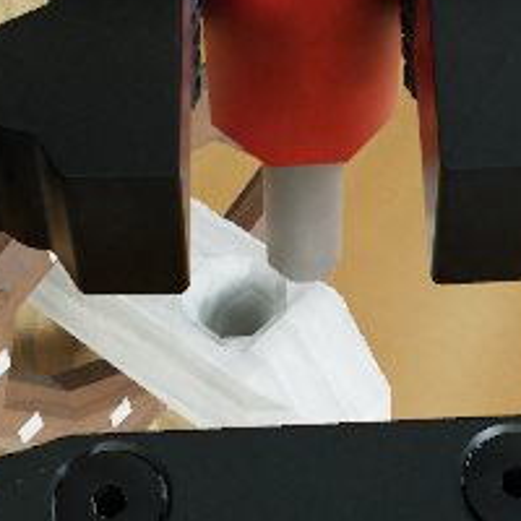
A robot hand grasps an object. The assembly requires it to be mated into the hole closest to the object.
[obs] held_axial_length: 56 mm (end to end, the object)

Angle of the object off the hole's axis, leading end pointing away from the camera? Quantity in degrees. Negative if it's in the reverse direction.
11
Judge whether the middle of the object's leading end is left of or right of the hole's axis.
Right
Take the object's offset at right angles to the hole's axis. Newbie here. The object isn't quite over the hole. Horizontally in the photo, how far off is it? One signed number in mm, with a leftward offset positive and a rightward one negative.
-6.1 mm
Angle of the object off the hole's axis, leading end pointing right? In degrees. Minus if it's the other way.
0
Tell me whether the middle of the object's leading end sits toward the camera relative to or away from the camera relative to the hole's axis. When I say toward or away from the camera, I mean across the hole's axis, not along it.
Toward
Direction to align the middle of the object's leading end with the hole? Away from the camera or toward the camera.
Away
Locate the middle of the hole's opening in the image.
(234, 297)
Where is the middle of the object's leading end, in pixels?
(303, 270)
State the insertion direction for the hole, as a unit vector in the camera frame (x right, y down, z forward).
[0.01, 0.75, 0.66]
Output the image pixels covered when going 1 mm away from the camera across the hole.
8.8
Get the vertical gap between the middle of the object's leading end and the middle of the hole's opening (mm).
12.9
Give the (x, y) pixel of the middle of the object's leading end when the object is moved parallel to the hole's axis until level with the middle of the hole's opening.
(307, 364)
